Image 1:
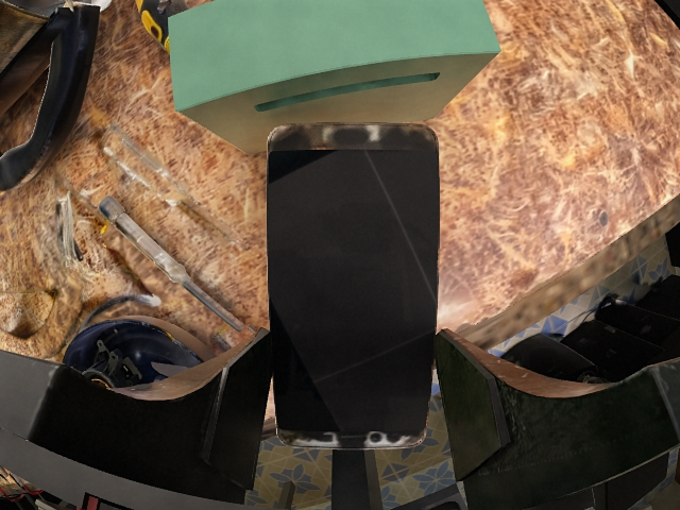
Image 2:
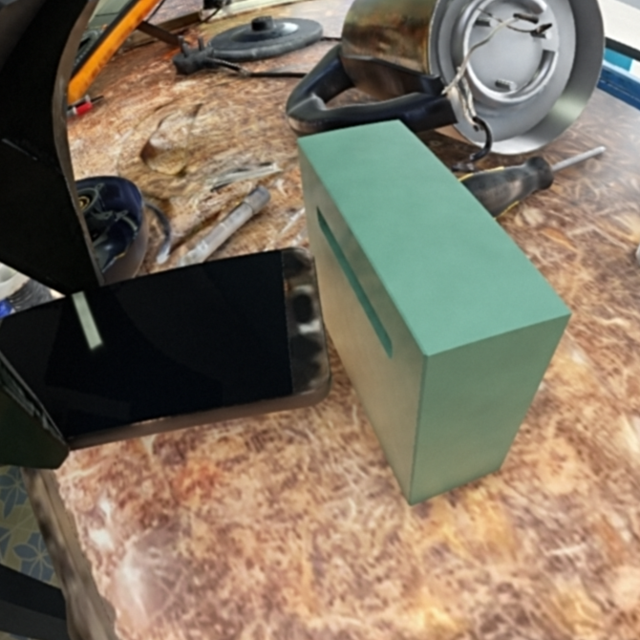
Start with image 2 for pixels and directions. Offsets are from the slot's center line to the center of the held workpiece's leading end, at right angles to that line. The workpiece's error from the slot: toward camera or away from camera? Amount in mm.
Away from camera, 11 mm.
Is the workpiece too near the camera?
No
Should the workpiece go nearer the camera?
Yes
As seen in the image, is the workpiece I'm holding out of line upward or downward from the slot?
downward
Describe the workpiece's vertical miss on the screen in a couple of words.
Too far down
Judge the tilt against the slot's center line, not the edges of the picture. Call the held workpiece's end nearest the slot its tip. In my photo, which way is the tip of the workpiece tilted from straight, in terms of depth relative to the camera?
Toward the camera
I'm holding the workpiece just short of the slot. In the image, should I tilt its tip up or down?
Up
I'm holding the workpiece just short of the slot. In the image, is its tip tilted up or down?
Down
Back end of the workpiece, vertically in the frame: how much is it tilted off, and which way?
9°, up
